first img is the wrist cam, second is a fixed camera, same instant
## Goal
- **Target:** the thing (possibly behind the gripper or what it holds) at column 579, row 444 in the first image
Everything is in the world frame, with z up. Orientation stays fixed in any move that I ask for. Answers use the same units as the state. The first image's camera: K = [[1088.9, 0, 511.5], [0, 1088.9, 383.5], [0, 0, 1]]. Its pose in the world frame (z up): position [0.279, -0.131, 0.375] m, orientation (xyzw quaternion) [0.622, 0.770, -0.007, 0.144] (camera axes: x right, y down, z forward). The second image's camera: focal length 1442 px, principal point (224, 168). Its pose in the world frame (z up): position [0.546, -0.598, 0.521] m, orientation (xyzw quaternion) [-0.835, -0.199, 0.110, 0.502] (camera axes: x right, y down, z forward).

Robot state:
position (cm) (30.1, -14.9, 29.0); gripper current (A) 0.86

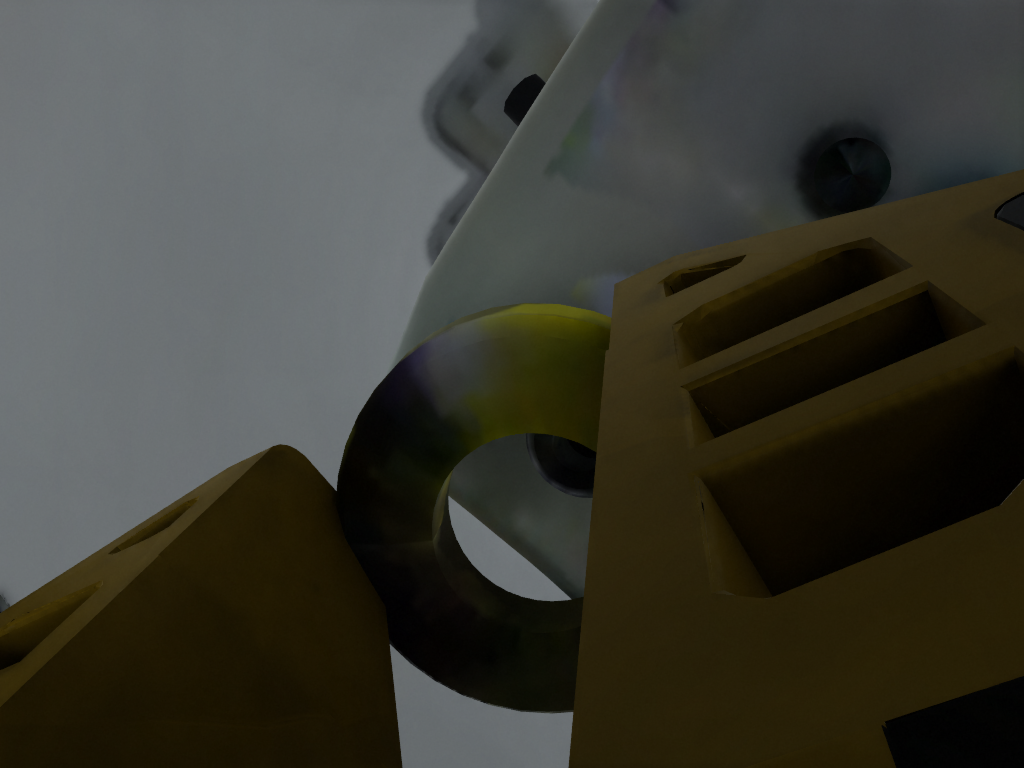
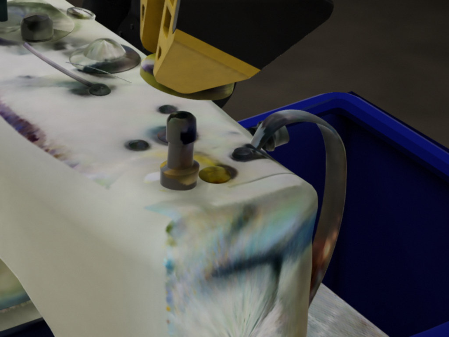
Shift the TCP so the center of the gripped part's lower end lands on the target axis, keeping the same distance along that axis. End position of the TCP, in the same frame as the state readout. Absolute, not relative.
(29.9, -14.9, 29.0)
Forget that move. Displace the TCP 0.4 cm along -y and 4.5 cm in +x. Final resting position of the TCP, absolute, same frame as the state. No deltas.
(34.6, -15.3, 29.0)
